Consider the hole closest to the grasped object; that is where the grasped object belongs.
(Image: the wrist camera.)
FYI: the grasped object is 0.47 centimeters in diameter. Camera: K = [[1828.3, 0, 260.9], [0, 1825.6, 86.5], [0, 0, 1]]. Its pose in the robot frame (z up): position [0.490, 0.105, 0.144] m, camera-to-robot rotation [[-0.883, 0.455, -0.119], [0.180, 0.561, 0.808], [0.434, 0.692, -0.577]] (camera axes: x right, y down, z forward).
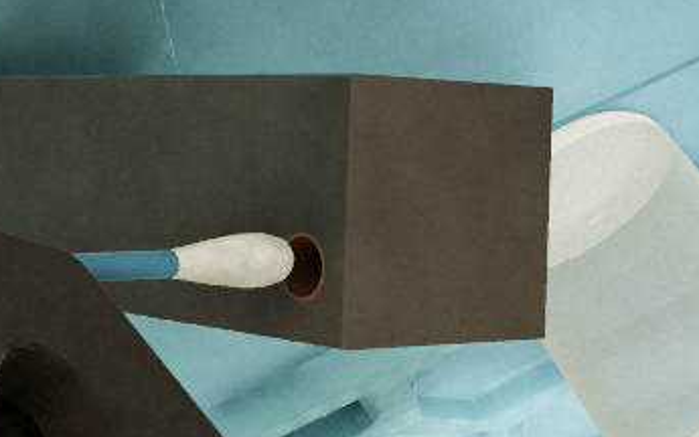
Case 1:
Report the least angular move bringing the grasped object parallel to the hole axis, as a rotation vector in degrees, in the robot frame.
[4, 4, 5]

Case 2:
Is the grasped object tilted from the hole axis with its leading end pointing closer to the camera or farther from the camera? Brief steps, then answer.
Leading end at (286, 258)
20 mm back along its center line: (121, 265)
If it were straight, that would be at (101, 261)
The difference has a component of 17.5 px closer to the camera
At about 7.03 px/mm, that's 17.5 / 7.03 = 2.5 mm
Its rear end leans asin(2.5 / 20) = 7° that way, so its leading end points farther from the camera
Answer: farther

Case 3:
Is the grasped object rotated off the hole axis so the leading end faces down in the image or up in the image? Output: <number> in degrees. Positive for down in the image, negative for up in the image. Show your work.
Leading end at (286, 258)
20 mm back along its center line: (121, 265)
If it were straight, that would be at (101, 261)
The difference has a component of 4.3 px down in the image
At about 12.27 px/mm, that's 4.3 / 12.27 = 0.4 mm
Its rear end leans asin(0.4 / 20) = 1° that way, so its leading end points up in the image
Answer: -1

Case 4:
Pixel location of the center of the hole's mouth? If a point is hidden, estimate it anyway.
(301, 266)

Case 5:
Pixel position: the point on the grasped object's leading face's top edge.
(286, 236)

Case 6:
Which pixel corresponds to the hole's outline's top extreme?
(300, 235)

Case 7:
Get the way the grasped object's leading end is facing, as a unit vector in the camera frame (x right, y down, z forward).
[0.68, 0.04, 0.73]

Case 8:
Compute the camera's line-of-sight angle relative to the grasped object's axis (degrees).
42°

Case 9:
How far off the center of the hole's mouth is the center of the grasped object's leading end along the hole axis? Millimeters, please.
1.7 mm

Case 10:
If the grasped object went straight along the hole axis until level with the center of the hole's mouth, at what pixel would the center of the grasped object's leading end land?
(301, 258)
